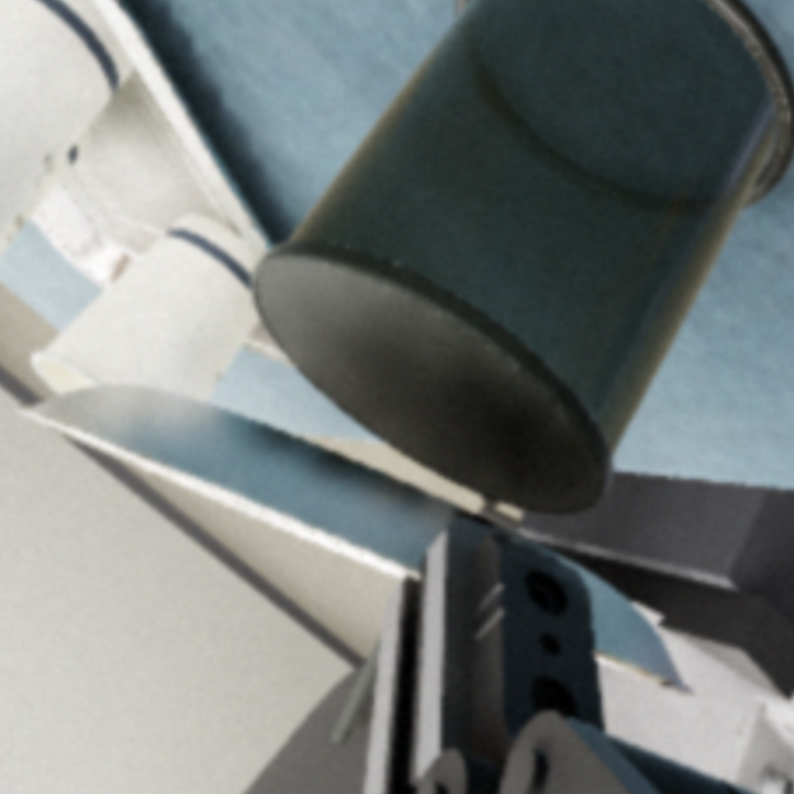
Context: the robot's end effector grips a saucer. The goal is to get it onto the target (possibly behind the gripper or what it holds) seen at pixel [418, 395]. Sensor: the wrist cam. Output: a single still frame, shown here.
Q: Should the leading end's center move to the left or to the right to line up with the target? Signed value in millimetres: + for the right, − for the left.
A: -3.7

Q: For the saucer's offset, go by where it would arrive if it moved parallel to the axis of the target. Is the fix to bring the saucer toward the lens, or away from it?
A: Toward the lens, 8.6 mm.

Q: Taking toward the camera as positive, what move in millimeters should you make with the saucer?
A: 8.6 mm

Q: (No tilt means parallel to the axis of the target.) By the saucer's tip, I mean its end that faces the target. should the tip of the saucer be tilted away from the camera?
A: yes

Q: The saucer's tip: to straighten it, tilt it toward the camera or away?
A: Away, by 10°.

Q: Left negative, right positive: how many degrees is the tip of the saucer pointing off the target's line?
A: -10°

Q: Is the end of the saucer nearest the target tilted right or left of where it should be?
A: left

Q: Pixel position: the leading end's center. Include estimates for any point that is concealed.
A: (377, 490)

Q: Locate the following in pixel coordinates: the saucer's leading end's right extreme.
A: (621, 596)

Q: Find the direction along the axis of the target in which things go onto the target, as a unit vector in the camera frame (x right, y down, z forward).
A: [0.51, -0.73, 0.45]

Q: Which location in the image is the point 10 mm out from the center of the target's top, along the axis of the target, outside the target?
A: (392, 435)

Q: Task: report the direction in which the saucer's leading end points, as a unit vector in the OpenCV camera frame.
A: [0.38, -0.88, 0.29]

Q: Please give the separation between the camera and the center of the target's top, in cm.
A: 22.5 cm

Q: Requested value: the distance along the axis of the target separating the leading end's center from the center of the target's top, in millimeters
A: 18.8 mm

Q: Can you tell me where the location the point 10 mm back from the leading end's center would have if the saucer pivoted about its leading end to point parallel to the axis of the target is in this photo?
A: (350, 532)

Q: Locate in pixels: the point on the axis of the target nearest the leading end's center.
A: (368, 470)

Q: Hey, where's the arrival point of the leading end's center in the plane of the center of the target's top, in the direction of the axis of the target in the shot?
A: (425, 416)
